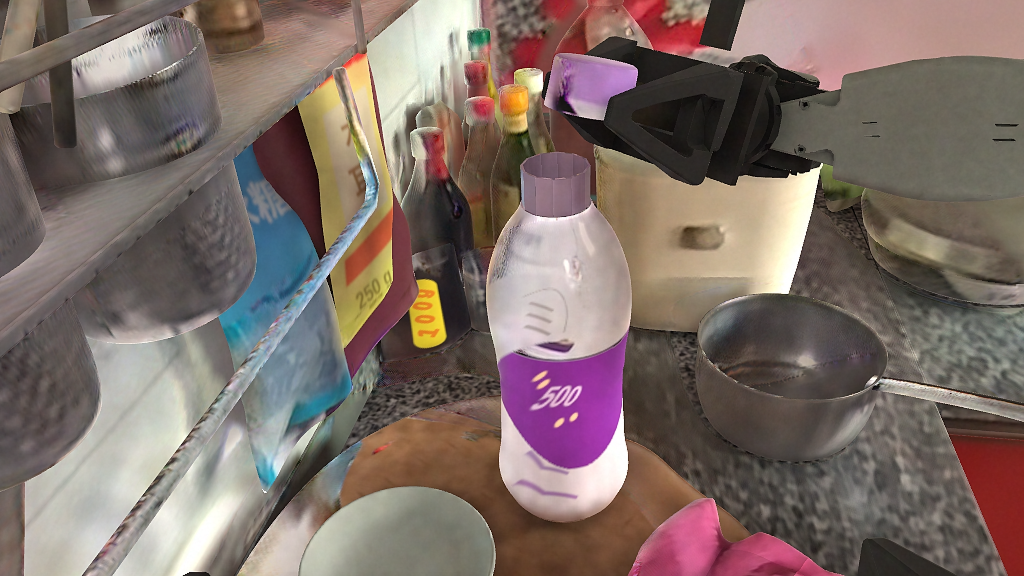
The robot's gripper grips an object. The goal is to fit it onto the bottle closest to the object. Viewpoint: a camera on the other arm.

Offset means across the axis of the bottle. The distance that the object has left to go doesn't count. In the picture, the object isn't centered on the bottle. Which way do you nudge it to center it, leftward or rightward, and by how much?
Leftward, 18.6 mm

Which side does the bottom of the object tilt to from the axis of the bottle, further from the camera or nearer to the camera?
nearer

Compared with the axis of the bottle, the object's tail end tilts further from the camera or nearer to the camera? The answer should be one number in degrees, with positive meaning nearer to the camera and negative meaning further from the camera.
-11

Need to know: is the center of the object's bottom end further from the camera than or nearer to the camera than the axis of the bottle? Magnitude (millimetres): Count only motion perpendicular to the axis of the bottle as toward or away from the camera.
nearer, 20.8 mm

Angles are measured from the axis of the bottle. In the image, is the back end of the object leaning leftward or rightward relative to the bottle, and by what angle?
Rightward, 11°

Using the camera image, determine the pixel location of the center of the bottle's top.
(555, 165)

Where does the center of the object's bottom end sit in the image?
(586, 111)

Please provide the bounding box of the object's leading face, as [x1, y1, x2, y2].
[543, 102, 630, 122]

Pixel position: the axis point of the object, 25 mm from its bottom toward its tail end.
(595, 66)

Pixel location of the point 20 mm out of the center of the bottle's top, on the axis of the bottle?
(554, 134)

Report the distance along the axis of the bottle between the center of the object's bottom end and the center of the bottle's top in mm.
40.6 mm

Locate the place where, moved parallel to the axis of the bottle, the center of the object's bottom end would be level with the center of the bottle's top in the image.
(586, 178)
